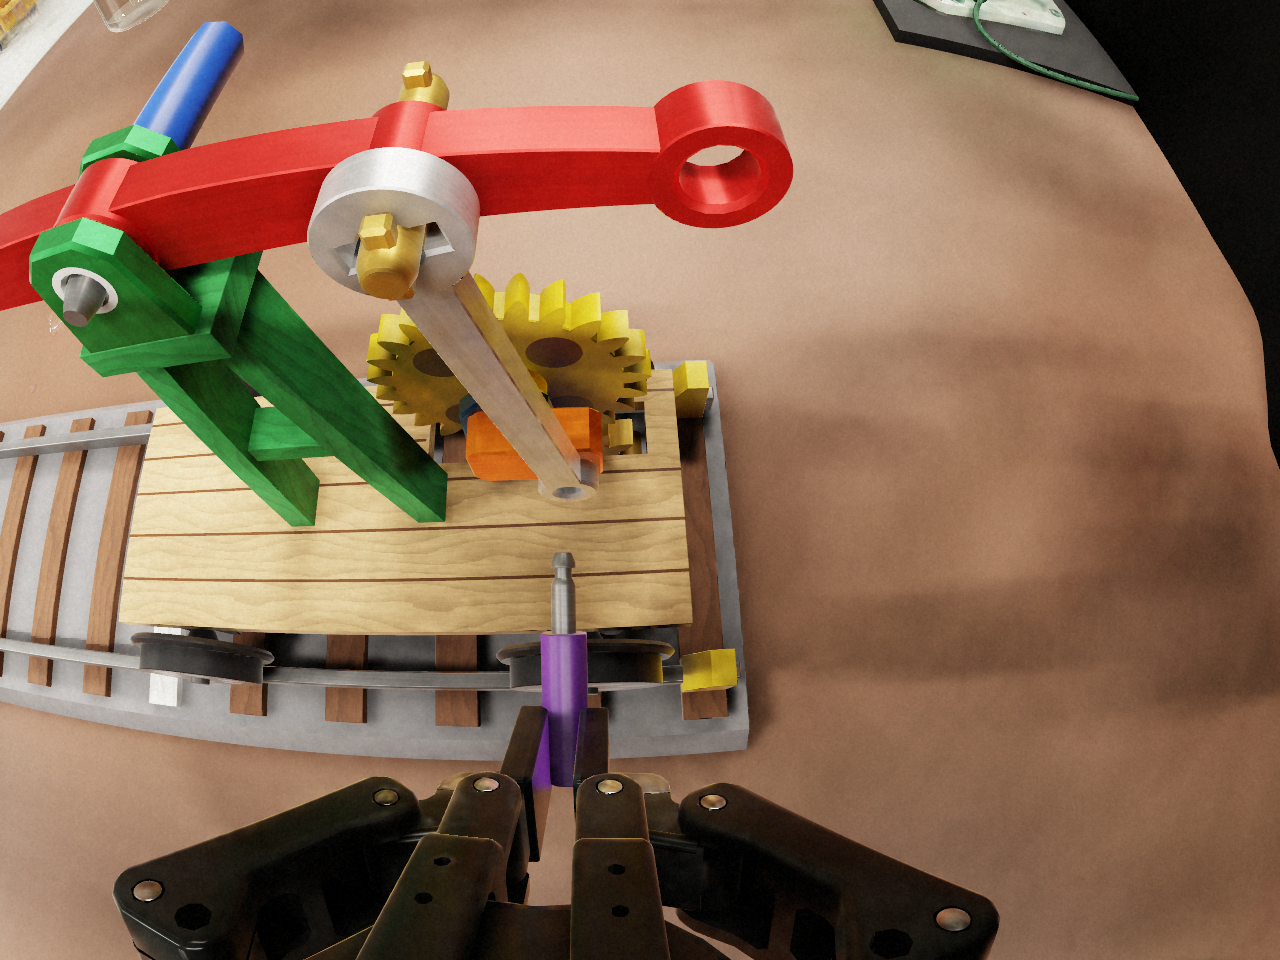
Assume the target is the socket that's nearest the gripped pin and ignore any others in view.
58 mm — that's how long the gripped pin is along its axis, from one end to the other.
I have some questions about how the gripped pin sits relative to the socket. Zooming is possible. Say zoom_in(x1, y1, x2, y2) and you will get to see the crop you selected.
zoom_in(430, 450, 690, 710)
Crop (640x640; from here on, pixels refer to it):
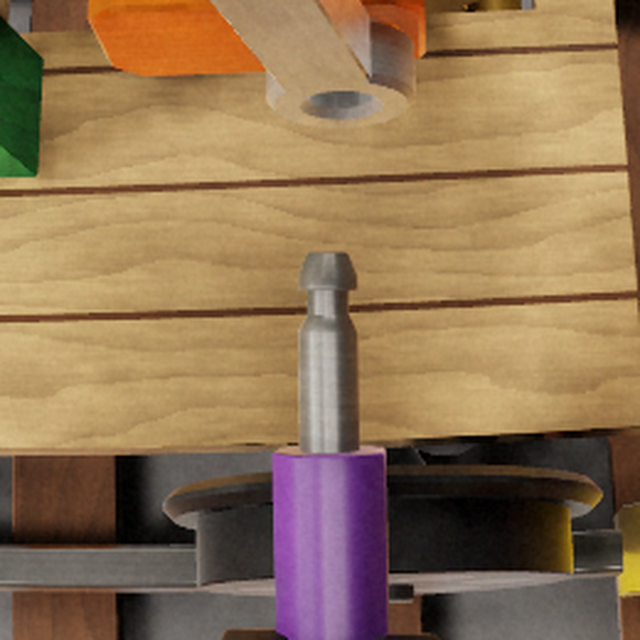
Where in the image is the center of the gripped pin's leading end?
(327, 252)
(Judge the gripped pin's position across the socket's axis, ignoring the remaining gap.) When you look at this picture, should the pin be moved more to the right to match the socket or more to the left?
right
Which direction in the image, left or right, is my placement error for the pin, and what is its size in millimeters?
Left, 1.7 mm
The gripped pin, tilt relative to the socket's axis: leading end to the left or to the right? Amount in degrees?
1.1° right
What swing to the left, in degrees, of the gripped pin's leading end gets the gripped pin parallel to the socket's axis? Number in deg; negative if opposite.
1.1
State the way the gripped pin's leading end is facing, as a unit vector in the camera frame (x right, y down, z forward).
[-0.01, -0.99, 0.13]
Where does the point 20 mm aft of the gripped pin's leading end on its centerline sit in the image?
(329, 452)
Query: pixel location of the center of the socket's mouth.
(340, 104)
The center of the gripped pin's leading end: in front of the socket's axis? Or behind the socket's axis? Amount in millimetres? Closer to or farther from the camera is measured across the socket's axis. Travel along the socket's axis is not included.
3.5 mm behind
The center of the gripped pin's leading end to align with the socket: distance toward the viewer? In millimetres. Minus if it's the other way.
3.5
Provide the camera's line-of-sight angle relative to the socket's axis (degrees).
70.6
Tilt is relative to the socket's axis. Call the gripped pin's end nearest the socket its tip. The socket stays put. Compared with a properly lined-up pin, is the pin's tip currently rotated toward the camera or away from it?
The tip is rotated 13.2° toward the camera.
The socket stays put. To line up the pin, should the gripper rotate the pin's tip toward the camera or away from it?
Rotate the tip 13.2° away from the camera.
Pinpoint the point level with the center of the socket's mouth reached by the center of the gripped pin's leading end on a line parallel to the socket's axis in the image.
(324, 116)
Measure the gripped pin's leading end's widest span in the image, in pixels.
52
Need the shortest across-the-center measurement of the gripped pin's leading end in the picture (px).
1
